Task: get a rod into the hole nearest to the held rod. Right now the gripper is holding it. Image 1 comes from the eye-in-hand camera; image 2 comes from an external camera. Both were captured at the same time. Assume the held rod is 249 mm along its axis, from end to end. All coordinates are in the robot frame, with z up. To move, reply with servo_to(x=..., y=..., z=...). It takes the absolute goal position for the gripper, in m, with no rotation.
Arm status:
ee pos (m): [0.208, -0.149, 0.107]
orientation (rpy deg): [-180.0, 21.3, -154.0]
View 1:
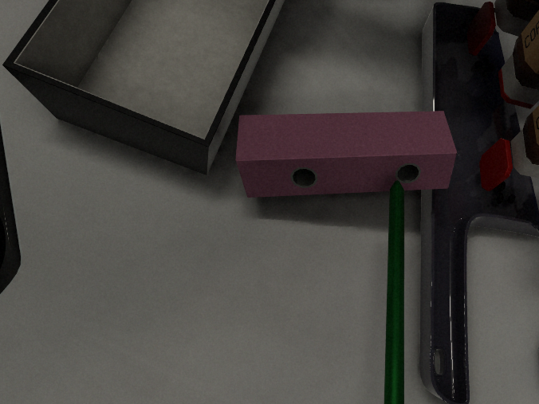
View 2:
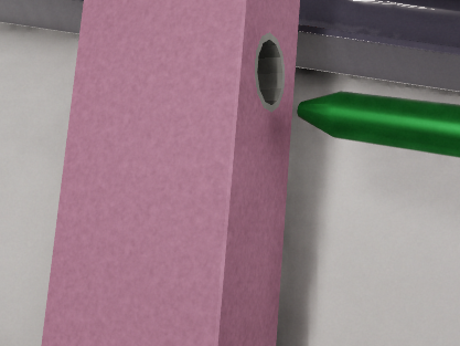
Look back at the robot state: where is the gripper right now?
[0.208, -0.149, 0.107]

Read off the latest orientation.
[-180.0, 21.3, -154.0]
